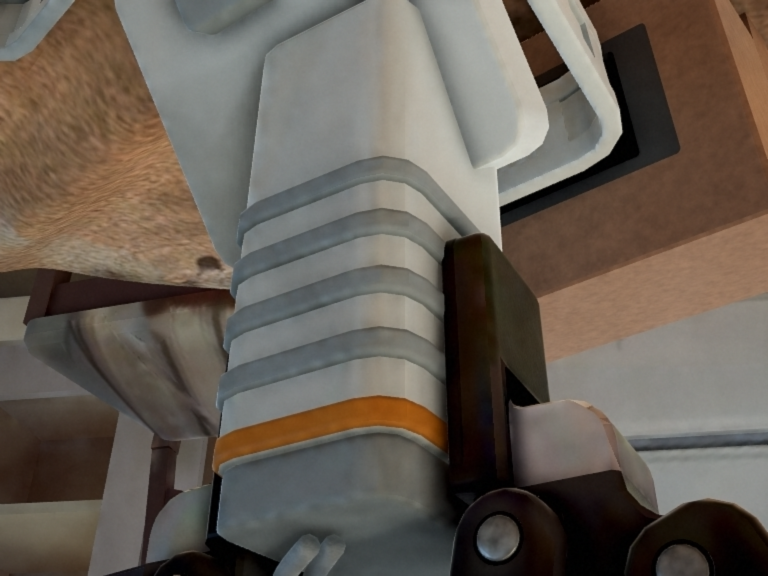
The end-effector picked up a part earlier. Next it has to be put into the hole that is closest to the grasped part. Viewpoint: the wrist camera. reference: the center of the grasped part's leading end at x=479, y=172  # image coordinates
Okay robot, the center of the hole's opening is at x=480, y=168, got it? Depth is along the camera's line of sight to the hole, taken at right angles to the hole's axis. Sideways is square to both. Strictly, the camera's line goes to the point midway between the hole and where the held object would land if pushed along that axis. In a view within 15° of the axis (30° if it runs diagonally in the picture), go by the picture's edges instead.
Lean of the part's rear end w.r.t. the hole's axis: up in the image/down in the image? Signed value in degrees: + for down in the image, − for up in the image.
-11

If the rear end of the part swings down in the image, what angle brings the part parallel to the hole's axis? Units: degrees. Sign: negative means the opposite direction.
11

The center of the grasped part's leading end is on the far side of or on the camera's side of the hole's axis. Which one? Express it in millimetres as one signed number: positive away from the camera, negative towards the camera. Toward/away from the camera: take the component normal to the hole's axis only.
-5

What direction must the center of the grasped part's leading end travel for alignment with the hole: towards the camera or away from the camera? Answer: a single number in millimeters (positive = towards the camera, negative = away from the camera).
-5

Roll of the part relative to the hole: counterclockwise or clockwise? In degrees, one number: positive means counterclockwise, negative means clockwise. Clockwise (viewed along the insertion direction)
4

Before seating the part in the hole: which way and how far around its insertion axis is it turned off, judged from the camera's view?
counterclockwise 4°

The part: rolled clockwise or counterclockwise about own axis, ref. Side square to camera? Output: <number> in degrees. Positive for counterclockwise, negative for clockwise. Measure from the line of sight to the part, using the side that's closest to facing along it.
-22

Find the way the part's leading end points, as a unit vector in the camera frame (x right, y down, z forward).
[0.53, 0.46, 0.71]

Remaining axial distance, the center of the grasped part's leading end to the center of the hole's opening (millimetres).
5 mm

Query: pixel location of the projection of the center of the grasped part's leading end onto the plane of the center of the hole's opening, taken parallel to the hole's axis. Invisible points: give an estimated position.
x=490, y=179

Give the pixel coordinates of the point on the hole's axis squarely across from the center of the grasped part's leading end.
x=469, y=161

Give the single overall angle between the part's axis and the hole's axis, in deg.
12
